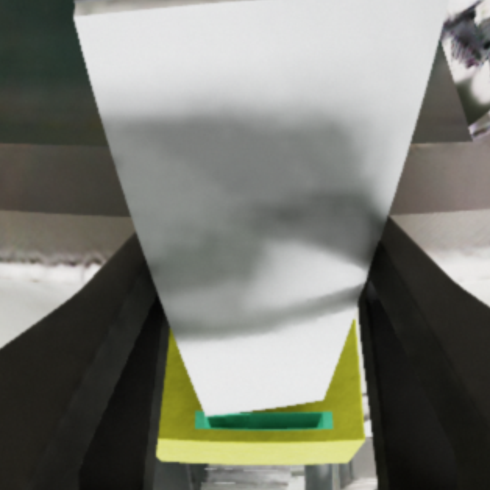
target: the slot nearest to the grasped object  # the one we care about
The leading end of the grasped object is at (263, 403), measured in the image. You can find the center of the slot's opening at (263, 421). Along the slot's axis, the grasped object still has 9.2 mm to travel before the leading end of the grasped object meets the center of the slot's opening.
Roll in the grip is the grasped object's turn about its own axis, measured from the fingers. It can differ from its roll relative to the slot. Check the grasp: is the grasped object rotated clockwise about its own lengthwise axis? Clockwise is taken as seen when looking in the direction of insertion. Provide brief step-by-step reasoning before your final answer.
Across its leading end, its midline runs from (204, 410) to (322, 394)
Square in the fingers, that would run from (204, 401) to (323, 402)
So it's rolled about 9° anticlockwise
So: No
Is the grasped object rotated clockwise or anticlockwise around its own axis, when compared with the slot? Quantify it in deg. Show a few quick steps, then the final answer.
Across its leading end, its midline runs from (204, 410) to (322, 394)
Matched to the slot, that would run from (204, 401) to (323, 402)
So it's rolled about 9° anticlockwise
So: 9° anticlockwise
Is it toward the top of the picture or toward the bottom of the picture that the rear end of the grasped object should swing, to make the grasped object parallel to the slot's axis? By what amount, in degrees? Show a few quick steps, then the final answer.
Leading end at (263, 403)
50 mm back along its center line: (263, 353)
If it were straight, that would be at (263, 348)
The difference has a component of 4.9 px toward the bottom of the picture
At about 3.92 px/mm, that's 4.9 / 3.92 = 1.3 mm
Its rear end leans asin(1.3 / 50) = 1° that way, so its leading end points toward the top of the picture
So: 1° up
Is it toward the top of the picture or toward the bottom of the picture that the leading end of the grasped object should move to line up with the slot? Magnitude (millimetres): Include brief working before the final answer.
Leading end at (263, 403), slot at (263, 421)
Gap along the axis ≈ 9.2 mm
Pushed straight in, it lands at (263, 410)
Its miss has a component of 11.2 px toward the top of the picture
Scale that way ≈ 2.9 px/mm
Offset = 11.2 / 2.9 = 3.9 mm
So: 3.9 mm down
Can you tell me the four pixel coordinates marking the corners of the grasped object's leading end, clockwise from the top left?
(203, 404), (320, 388), (323, 399), (205, 416)
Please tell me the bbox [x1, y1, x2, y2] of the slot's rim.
[204, 412, 323, 428]
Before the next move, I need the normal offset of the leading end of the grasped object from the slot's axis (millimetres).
3.9
